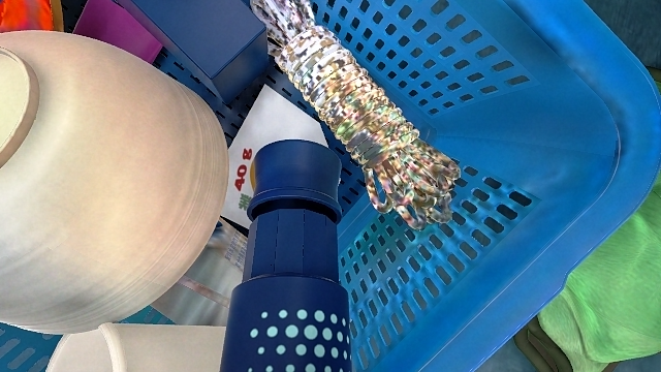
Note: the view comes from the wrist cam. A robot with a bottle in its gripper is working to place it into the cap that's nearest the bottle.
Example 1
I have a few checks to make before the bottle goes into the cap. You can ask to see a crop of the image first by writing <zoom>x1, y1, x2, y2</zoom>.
<zoom>210, 82, 500, 372</zoom>
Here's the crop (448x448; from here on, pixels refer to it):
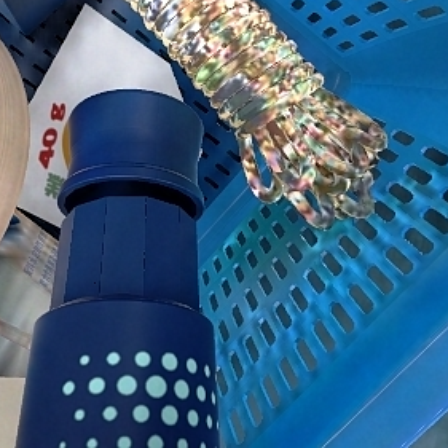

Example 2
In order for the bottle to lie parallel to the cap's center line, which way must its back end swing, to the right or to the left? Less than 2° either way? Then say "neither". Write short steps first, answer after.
Leading end at (130, 230)
50 mm back along its center line: (121, 406)
If it were straight, that would be at (118, 409)
The difference has a component of 2.5 px to the right
At about 3.9 px/mm, that's 2.5 / 3.9 = 0.6 mm
Its back end leans asin(0.6 / 50) = 1° that way, so its leading end points to the left
=> neither

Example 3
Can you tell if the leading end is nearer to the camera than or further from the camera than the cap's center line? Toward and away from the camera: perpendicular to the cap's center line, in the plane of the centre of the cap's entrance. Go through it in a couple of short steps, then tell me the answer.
Leading end at (130, 230), cap at (131, 209)
Gap along the axis ≈ 9.1 mm
Pushed straight in, it lands at (132, 203)
Its miss has a component of 6.5 px nearer to the camera
Scale that way ≈ 1.24 px/mm
Offset = 6.5 / 1.24 = 5.2 mm
=> nearer

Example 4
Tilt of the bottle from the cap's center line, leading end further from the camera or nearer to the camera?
further
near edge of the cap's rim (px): (133, 180)
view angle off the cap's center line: 67°
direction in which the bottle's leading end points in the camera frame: [-0.02, -0.81, 0.58]
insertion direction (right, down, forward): [0.01, -0.88, 0.48]
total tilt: 7°
